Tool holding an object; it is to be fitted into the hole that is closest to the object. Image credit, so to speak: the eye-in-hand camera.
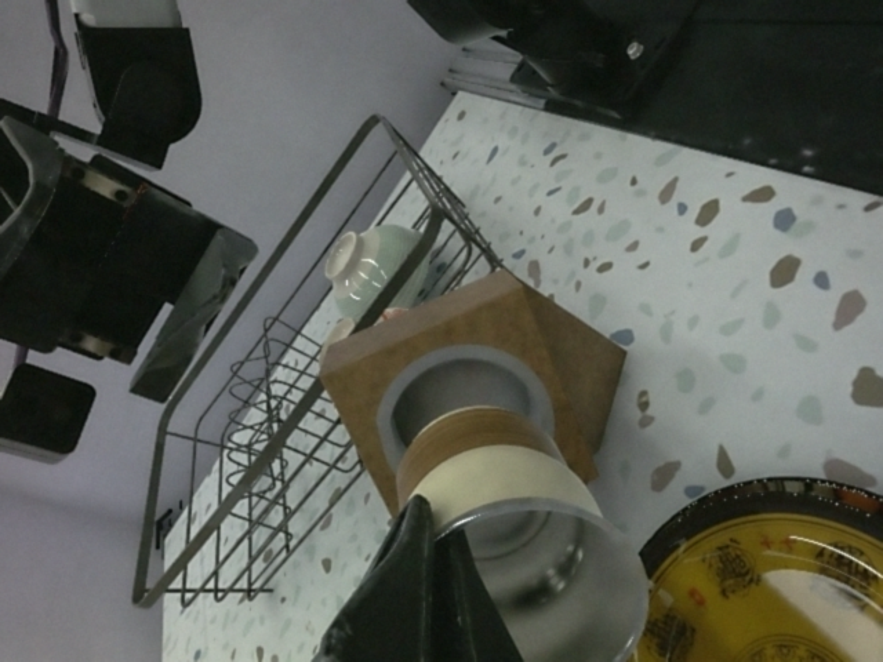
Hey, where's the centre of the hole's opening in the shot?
(465, 431)

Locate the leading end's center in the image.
(477, 474)

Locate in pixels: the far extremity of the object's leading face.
(494, 537)

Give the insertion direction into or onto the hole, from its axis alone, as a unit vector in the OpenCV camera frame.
[-0.07, -0.25, 0.97]

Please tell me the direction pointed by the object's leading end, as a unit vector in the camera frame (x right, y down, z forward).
[-0.10, -0.29, 0.95]

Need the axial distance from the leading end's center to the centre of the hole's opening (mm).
30.9 mm

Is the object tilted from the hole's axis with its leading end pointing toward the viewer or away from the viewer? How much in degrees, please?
Toward, 3 degrees

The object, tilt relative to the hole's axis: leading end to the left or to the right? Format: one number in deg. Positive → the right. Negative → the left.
-1

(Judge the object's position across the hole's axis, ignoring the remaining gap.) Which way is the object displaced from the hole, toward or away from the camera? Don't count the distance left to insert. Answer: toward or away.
away

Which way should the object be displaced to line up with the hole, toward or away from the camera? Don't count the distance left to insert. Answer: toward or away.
toward

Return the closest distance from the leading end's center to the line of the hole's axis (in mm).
6.7 mm
